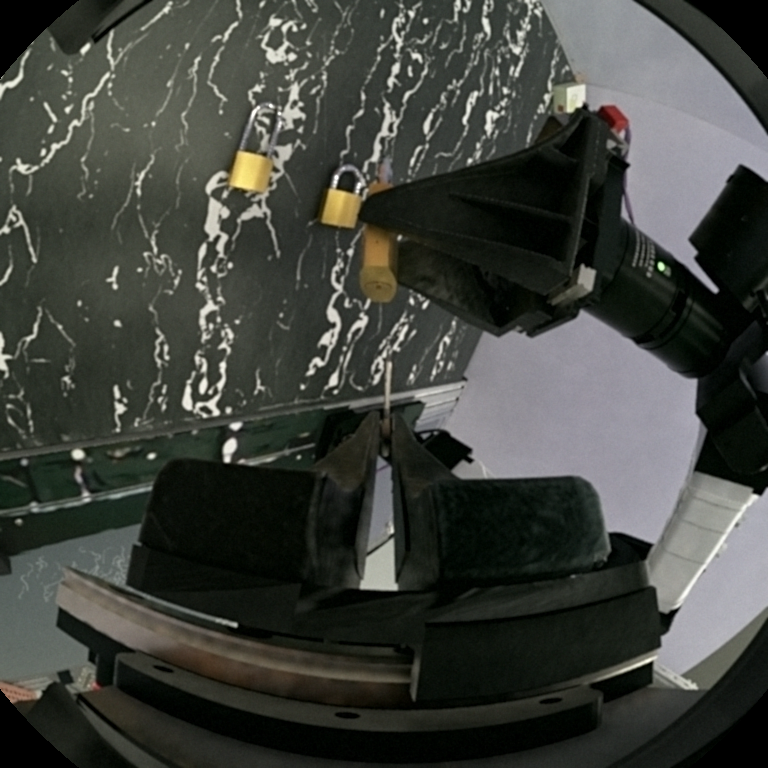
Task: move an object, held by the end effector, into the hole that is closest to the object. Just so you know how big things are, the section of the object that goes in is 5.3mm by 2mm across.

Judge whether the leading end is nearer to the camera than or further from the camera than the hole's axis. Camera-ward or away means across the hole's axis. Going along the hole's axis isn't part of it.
nearer
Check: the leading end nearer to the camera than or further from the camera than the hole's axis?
nearer
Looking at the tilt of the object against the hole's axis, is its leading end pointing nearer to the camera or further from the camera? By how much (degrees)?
nearer, 7°
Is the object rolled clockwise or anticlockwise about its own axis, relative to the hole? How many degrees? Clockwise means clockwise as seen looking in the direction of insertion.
Can't tell exactly from this view: probably between 36° clockwise and 1° anticlockwise. I'd look again from closer, or from another side.
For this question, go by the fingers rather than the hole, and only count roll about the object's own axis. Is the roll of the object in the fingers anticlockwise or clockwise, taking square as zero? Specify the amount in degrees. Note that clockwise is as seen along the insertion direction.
Can't tell exactly from this view: probably between 17° clockwise and 21° anticlockwise. A closer look or another angle would help.
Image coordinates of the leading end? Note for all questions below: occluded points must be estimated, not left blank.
[388, 357]
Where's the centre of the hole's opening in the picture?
[378, 287]
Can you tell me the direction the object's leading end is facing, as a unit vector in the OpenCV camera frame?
[0.04, -1.00, -0.08]
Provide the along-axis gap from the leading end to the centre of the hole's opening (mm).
31.4 mm
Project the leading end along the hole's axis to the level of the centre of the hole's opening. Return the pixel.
[392, 286]
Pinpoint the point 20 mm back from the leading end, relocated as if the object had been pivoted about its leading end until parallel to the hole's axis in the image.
[386, 405]
